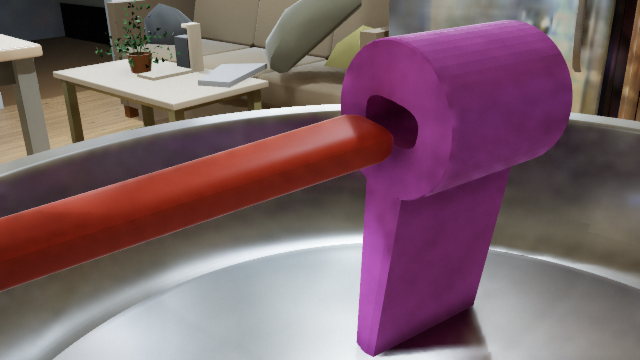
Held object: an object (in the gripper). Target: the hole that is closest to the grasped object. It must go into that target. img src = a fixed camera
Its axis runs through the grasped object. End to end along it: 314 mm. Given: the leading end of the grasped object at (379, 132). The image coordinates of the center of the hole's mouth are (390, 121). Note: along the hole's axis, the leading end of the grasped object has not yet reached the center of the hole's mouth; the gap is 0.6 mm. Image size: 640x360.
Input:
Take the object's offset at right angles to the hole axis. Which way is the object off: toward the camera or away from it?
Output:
Away from the camera, 4 mm.
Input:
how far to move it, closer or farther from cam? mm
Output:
closer, 4 mm
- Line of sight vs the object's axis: 51 deg
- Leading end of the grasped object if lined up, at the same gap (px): (388, 122)
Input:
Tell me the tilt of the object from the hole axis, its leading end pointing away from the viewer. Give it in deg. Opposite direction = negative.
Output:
-1
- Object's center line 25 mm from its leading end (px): (295, 159)
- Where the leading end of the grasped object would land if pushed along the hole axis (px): (381, 132)
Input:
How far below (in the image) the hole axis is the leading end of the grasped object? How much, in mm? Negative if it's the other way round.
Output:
2
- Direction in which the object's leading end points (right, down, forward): [0.80, -0.28, 0.53]
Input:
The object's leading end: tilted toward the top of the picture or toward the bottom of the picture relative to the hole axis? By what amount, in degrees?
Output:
3 deg up
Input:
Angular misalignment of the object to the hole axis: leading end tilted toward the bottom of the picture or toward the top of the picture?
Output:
Up
